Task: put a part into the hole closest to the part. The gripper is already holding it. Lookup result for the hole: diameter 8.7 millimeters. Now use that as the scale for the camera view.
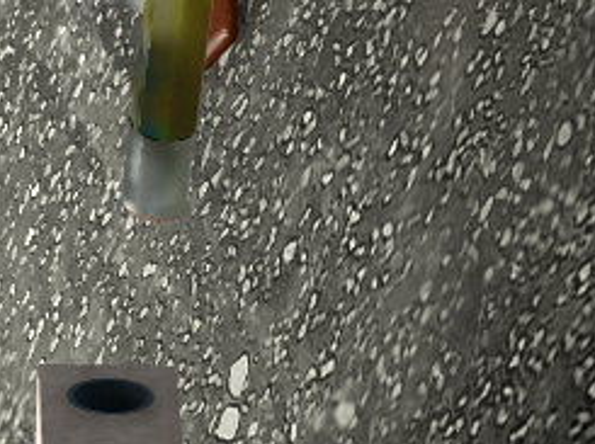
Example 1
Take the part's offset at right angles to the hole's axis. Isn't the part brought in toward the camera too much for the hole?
No
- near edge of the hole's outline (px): [109, 412]
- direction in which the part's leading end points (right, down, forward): [-0.08, 0.79, 0.60]
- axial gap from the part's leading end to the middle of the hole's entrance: 22.7 mm
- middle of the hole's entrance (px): [110, 396]
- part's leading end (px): [152, 211]

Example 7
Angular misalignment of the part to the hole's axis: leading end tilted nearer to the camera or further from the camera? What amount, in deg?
further, 9.5°

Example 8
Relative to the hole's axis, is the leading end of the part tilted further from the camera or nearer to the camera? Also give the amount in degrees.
further, 9.5°
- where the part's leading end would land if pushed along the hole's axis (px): [146, 391]

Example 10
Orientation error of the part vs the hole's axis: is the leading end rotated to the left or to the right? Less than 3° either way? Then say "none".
left
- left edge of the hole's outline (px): [72, 395]
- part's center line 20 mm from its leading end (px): [172, 60]
